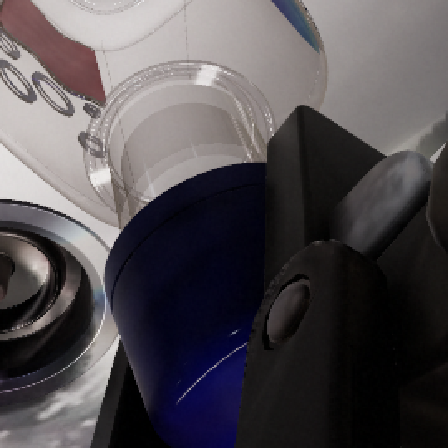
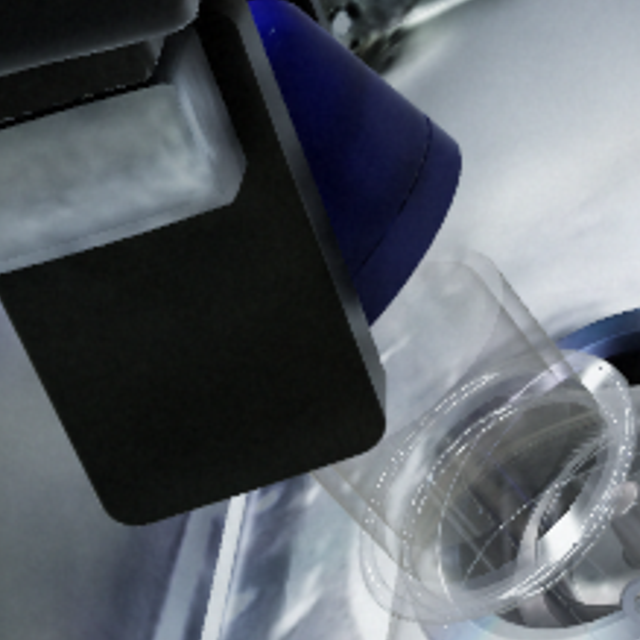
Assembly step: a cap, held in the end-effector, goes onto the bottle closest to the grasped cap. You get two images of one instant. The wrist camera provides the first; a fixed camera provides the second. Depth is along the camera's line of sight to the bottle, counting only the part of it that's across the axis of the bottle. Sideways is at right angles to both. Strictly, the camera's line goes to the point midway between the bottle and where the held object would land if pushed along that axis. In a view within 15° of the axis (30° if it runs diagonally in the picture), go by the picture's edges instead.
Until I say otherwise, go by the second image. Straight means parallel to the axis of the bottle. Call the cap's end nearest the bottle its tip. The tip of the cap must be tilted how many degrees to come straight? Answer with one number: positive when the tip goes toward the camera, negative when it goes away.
-10°
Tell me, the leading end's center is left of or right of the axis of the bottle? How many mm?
right, 1 mm
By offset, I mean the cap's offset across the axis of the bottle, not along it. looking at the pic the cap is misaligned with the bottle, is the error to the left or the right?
to the right
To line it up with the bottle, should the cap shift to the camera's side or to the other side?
the other side
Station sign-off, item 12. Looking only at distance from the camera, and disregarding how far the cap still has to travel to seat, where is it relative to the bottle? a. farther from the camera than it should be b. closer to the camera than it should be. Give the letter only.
b
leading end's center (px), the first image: (221, 251)
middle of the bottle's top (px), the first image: (209, 220)
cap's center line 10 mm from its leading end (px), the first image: (250, 309)
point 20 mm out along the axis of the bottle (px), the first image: (242, 310)
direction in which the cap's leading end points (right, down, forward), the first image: [-0.42, -0.65, 0.63]
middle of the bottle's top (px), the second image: (385, 345)
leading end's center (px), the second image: (338, 270)
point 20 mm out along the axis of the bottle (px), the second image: (261, 199)
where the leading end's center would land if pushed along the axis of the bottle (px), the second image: (402, 346)
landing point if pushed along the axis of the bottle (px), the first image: (205, 207)
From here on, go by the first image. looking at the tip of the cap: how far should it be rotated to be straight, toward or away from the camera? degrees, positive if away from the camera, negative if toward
+14°
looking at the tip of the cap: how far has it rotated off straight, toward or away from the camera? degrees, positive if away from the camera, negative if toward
-14°
